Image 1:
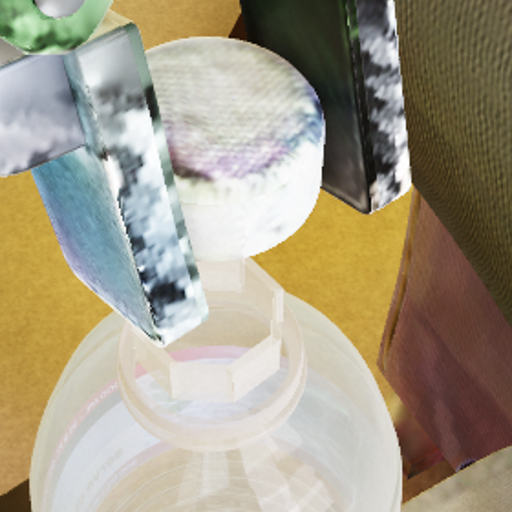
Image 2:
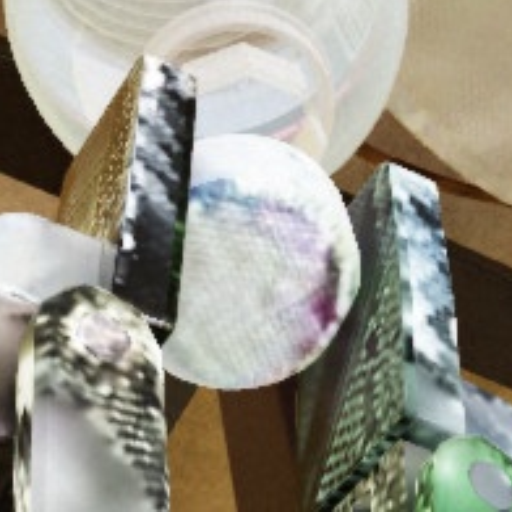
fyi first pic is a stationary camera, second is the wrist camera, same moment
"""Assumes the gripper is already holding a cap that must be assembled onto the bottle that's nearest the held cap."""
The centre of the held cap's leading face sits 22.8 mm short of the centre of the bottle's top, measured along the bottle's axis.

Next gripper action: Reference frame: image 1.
Shift the cap 4.2 mm nearer to the camera. Then push it straight on.
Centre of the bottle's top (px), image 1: (208, 309)
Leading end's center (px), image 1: (209, 173)
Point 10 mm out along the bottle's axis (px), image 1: (206, 265)
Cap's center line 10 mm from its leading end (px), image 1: (209, 115)
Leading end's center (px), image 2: (231, 241)
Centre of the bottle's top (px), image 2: (244, 143)
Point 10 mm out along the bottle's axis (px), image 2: (254, 179)
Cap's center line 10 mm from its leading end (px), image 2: (241, 286)
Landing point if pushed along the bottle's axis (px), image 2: (212, 152)
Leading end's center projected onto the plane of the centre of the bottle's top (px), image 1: (214, 284)
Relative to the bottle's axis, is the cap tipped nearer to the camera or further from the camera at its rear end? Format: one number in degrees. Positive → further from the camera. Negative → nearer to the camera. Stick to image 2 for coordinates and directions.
-1
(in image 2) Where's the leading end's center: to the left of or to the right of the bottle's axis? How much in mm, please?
Left, 4.3 mm
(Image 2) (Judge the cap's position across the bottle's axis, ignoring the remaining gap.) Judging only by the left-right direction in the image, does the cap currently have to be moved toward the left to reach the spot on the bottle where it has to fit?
No
